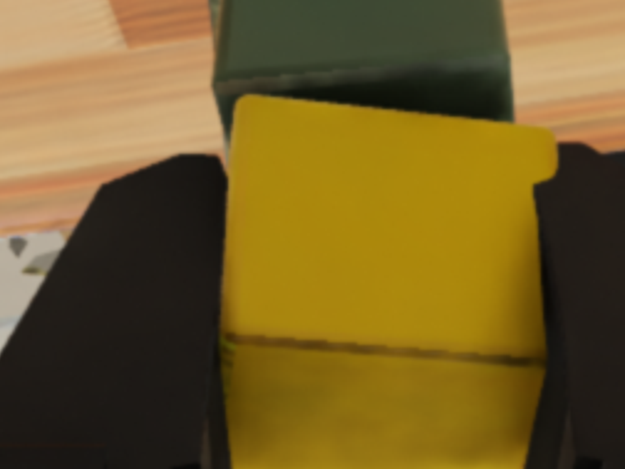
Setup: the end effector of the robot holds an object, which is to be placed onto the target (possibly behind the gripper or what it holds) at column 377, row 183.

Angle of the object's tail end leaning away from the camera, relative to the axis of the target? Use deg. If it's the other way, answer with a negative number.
+6
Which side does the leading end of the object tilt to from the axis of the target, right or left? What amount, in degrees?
0°
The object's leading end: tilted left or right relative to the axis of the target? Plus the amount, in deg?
0°
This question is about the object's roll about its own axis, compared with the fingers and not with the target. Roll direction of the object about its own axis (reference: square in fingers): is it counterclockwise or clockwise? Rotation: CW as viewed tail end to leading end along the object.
Clockwise
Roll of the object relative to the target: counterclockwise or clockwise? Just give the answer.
Clockwise
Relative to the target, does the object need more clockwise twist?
No.
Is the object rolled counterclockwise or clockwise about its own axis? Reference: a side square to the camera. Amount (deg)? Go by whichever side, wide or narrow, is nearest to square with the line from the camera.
Clockwise, 10°
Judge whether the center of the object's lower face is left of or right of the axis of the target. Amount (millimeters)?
Left, 0.3 mm
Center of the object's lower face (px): (375, 204)
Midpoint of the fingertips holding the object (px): (379, 232)
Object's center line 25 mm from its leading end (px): (377, 427)
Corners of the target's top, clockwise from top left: (206, 83), (510, 54), (525, 268), (264, 292)
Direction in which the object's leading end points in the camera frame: [-0.03, -0.78, 0.63]
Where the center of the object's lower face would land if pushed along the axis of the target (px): (374, 183)
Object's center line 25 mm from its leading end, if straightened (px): (377, 410)
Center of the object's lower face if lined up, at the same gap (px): (377, 204)
